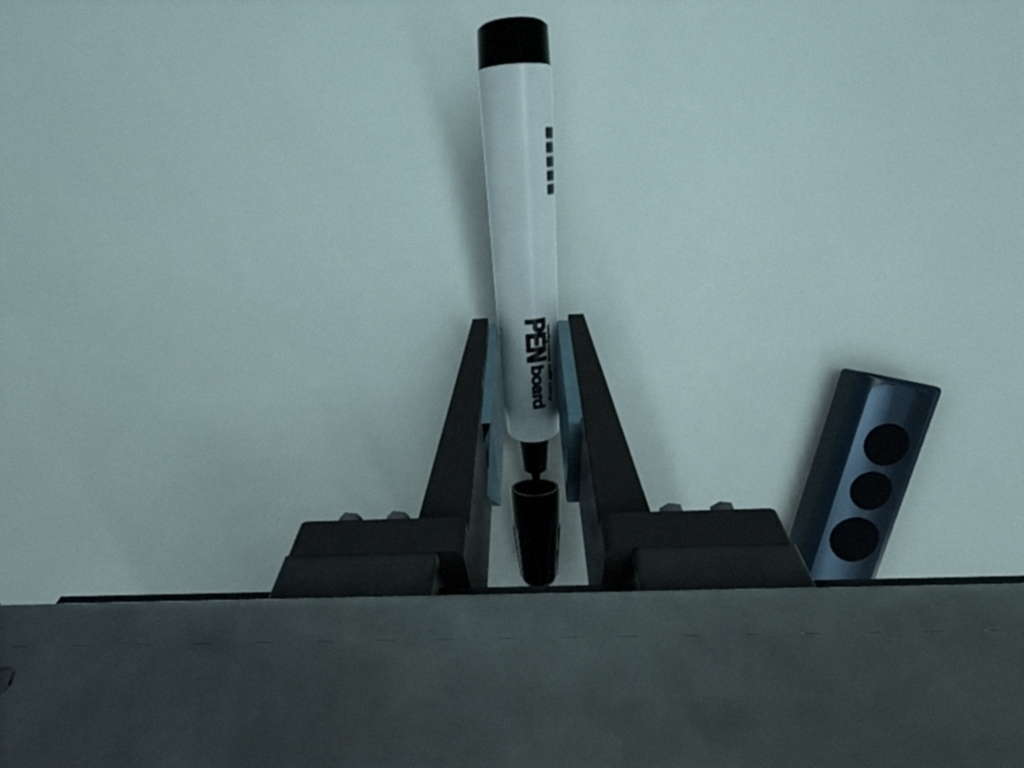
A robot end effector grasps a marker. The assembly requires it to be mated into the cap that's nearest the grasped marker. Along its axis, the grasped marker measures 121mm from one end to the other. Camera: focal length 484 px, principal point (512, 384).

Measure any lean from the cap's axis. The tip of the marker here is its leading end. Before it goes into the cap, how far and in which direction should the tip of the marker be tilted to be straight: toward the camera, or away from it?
16.3° toward the camera
